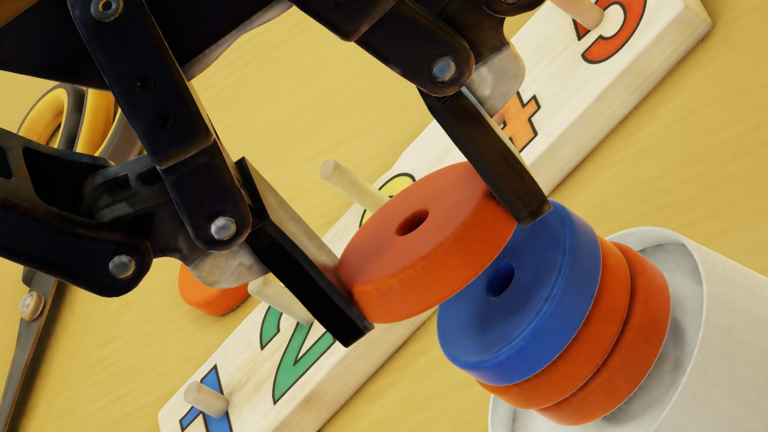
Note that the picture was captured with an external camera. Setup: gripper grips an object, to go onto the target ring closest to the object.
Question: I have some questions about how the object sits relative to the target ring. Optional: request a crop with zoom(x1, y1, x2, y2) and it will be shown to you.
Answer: zoom(220, 42, 610, 432)
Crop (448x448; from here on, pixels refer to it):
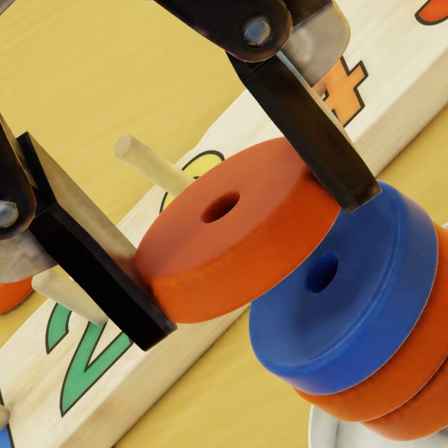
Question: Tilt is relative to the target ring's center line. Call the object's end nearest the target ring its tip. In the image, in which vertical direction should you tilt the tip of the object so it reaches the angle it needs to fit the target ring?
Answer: Up
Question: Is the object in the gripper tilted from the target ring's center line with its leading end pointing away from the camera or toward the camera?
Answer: toward
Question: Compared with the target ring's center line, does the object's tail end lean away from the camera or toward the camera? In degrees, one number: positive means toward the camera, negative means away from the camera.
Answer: -8
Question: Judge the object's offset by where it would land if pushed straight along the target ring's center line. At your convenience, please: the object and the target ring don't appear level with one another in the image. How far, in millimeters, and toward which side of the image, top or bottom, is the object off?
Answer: Toward the bottom, 2.9 mm
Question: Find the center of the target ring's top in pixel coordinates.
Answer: (320, 272)
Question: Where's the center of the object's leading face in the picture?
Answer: (254, 251)
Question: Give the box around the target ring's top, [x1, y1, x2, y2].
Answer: [245, 176, 399, 371]
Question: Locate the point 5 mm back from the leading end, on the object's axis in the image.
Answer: (237, 228)
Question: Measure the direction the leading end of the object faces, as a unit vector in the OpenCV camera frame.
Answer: [0.57, 0.74, 0.35]
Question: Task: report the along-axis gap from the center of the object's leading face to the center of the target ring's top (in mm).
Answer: 13.8 mm
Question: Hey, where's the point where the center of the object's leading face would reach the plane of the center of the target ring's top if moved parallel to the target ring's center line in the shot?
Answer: (313, 288)
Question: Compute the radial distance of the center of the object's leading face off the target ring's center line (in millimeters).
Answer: 3.0 mm
